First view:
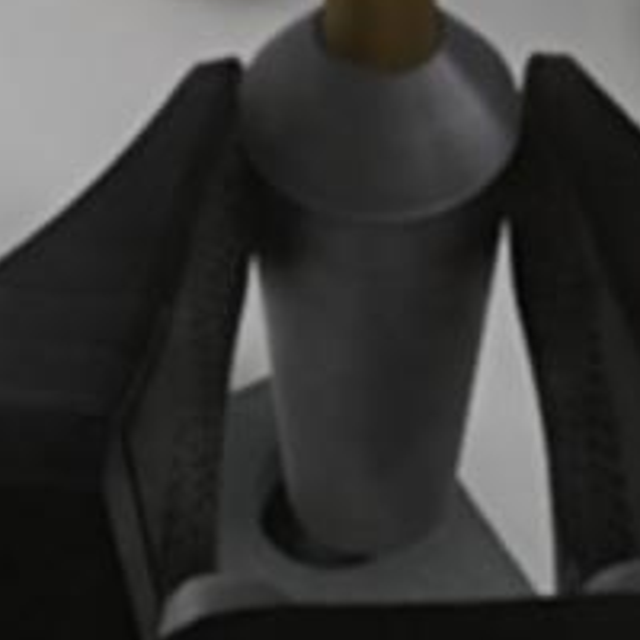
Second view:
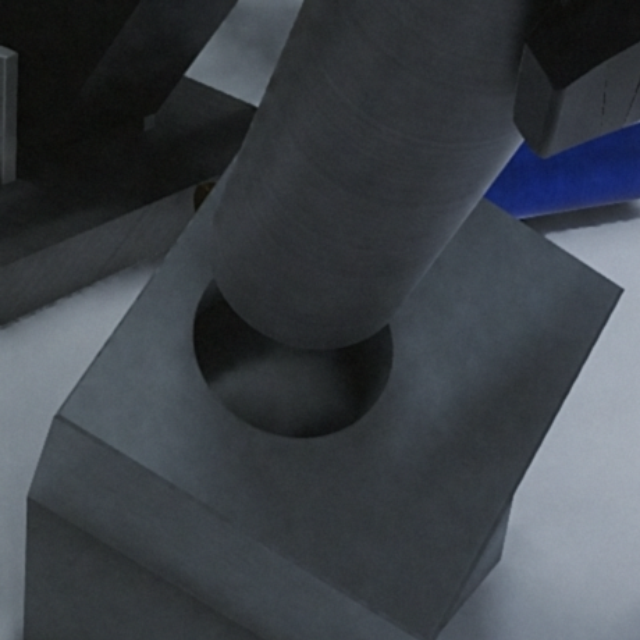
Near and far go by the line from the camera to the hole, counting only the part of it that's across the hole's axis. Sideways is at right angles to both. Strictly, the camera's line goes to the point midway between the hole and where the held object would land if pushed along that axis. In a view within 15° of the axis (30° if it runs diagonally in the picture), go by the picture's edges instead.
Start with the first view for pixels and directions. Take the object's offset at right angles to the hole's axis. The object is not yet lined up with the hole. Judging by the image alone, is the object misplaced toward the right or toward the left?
Toward the right
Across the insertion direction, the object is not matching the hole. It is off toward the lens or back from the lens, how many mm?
Toward the lens, 2.7 mm.
